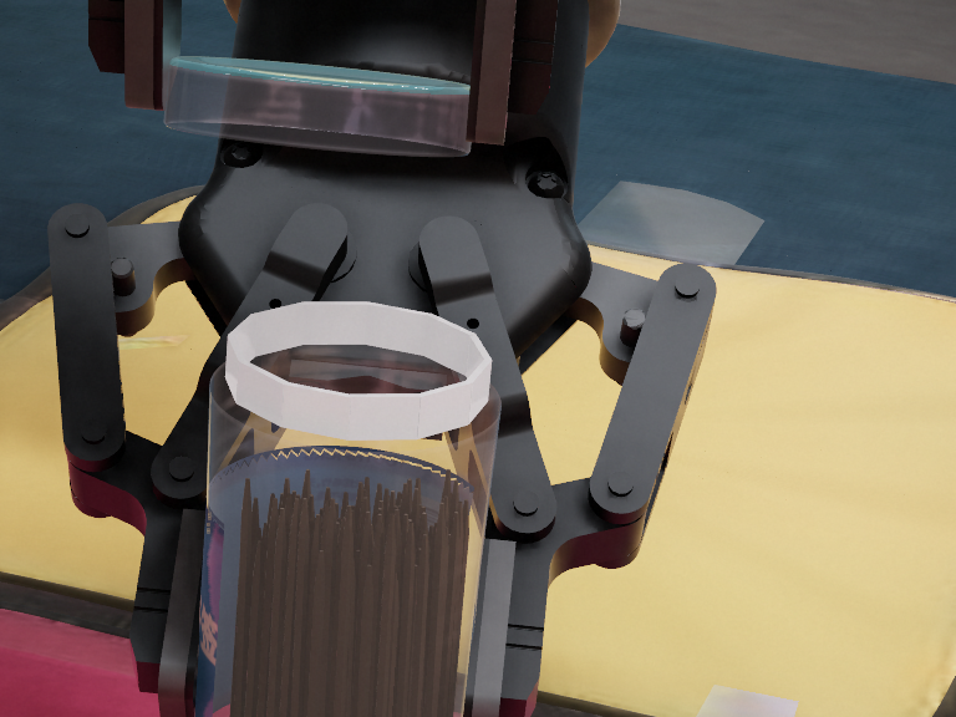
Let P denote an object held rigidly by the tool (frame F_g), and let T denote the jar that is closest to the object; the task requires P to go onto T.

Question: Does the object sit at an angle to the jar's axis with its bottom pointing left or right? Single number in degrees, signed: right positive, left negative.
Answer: -1
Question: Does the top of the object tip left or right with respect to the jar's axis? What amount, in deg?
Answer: right, 1 deg
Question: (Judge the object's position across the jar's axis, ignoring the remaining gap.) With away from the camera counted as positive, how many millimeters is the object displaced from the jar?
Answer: -3 mm
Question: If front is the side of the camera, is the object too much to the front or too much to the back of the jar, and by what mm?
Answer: Too much to the front, 3 mm.
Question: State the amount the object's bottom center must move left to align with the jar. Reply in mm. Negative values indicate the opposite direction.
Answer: -10
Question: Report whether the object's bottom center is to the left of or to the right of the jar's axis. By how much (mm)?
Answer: left, 10 mm
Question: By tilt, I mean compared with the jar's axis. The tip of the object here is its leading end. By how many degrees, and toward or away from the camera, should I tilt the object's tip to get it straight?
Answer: 15 degrees, away from the camera.
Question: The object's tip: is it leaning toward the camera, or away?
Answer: toward
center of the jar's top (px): [360, 346]
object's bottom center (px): [317, 139]
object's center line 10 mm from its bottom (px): [322, 83]
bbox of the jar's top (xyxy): [230, 299, 488, 397]
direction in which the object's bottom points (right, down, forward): [-0.10, 0.99, 0.13]
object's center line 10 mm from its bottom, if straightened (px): [320, 85]
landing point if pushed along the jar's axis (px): [302, 348]
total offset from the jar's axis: 11 mm
